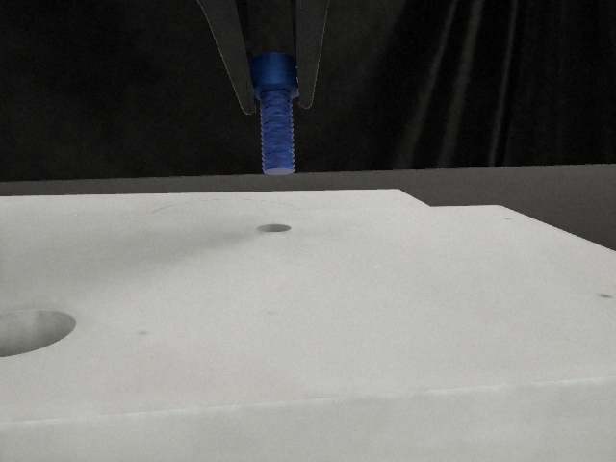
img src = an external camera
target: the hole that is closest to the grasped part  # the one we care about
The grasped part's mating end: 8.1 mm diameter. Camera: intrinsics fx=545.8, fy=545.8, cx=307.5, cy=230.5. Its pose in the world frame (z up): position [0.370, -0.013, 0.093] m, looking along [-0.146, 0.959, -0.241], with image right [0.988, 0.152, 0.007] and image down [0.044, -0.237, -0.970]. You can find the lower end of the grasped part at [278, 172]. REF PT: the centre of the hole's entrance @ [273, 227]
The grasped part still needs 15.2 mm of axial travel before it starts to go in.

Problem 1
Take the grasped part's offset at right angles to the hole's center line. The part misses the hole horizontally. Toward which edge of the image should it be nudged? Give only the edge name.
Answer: left
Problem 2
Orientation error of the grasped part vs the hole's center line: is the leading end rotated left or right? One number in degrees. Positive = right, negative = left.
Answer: 2
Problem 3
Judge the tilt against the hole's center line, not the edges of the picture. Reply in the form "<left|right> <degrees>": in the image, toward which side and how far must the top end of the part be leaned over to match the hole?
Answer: right 2
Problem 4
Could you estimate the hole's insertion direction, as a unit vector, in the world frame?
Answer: [0.00, 0.00, -1.00]
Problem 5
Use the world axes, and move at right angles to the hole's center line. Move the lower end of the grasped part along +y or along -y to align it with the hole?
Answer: +y
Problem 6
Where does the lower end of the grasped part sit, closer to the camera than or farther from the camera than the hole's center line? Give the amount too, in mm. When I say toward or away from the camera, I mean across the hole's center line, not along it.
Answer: Closer, 4.6 mm
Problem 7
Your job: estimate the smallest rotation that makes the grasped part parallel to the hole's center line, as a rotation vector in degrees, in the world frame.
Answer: [20, 6, 0]
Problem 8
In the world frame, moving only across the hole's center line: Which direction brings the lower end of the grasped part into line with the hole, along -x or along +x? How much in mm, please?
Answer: -x, 2.3 mm
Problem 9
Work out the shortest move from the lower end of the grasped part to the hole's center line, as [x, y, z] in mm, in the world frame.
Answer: [-2.3, 4.2, 0.0]
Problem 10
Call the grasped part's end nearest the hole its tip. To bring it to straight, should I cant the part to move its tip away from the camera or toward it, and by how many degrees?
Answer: Tip away from the camera, 21°
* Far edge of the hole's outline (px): [273, 223]
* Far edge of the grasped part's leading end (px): [278, 175]
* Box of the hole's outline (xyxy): [256, 223, 291, 231]
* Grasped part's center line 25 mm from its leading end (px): [274, 74]
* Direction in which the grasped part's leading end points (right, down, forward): [0.05, 0.99, -0.12]
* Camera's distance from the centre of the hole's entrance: 14.3 cm
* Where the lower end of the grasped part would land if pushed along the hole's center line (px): [279, 231]
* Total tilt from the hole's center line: 21 degrees
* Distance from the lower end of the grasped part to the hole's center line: 4.8 mm
